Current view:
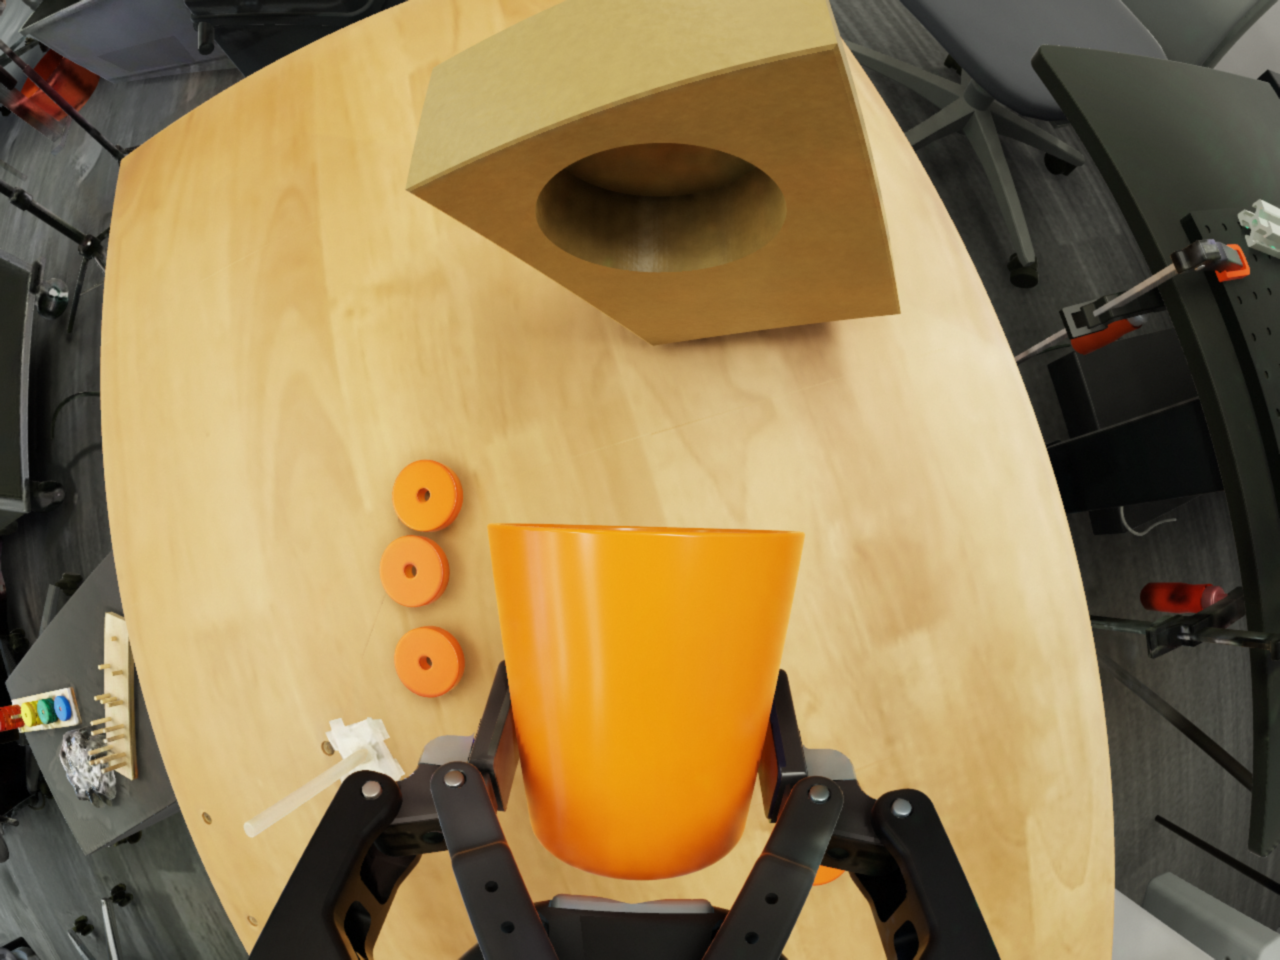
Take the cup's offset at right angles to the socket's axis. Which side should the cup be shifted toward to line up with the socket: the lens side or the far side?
the far side
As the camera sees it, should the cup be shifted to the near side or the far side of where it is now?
the far side
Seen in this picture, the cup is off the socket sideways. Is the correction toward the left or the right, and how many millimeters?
Toward the right, 4.4 mm
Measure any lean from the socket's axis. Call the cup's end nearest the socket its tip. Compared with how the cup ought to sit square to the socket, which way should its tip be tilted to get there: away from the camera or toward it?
Away from the camera
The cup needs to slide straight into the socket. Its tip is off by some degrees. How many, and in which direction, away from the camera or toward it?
3 degrees, toward the camera.
